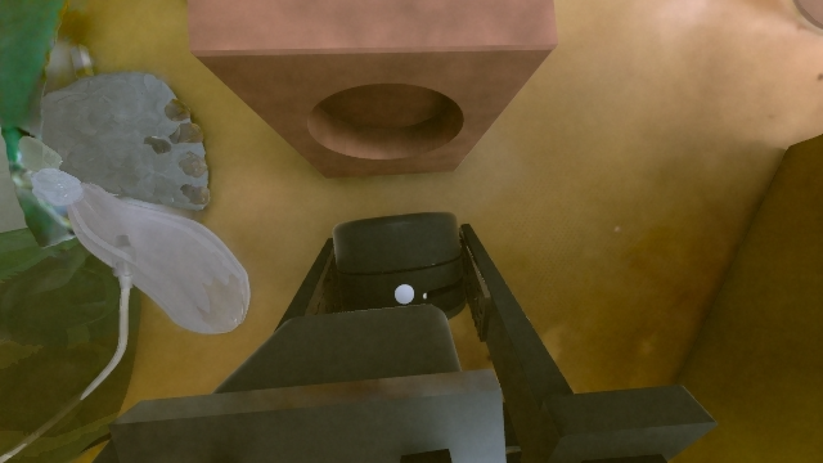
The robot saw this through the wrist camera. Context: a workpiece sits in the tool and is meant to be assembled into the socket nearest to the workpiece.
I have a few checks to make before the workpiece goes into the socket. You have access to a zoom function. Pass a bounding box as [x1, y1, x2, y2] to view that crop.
[230, 10, 570, 350]
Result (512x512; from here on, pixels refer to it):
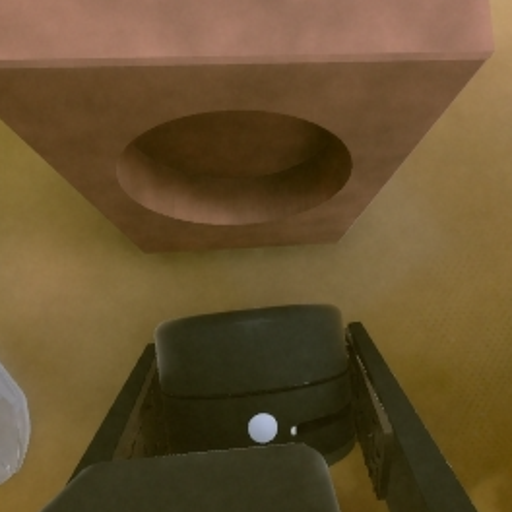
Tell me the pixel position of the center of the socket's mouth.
[238, 184]
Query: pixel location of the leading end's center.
[248, 312]
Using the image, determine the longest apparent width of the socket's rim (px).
236
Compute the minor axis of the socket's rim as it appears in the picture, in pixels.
114
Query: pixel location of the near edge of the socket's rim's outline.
[232, 110]
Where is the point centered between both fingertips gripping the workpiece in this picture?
[258, 366]
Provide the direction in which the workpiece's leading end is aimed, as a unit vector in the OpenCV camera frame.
[-0.11, -0.99, -0.03]
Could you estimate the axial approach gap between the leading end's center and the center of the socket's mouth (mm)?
30.0
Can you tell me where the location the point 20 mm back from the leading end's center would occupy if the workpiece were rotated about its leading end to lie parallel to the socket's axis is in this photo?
[253, 378]
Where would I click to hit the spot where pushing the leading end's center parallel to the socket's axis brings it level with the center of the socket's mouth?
[241, 215]
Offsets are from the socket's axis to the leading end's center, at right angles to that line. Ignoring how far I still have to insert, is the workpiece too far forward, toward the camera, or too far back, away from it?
It's too far back.
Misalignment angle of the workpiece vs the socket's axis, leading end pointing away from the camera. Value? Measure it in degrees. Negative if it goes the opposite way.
-4
